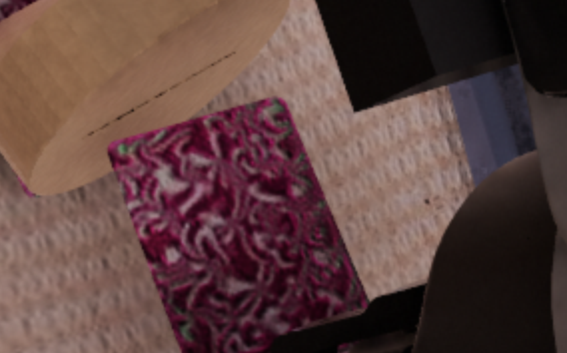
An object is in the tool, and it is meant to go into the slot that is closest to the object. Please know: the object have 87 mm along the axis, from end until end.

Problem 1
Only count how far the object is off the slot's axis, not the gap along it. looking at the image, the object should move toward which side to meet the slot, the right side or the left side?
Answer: the left side

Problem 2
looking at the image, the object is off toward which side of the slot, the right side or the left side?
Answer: the right side

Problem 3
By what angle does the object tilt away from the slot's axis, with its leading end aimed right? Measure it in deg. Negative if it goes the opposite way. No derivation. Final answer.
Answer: 16.2

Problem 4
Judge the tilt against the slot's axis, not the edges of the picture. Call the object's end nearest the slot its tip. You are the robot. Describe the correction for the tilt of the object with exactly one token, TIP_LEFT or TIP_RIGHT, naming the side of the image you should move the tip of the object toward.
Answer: TIP_LEFT

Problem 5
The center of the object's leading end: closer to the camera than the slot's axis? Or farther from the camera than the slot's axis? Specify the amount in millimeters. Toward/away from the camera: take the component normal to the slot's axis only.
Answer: Can't tell exactly from this view: somewhere between 7.0 mm closer and 3.0 mm farther. I'd look again from closer, or from another side.
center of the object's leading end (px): (195, 118)
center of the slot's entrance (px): (163, 92)
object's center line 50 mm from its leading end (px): (264, 288)
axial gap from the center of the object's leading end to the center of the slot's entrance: 12.3 mm
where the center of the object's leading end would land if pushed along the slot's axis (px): (168, 84)
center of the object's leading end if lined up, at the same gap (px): (189, 126)
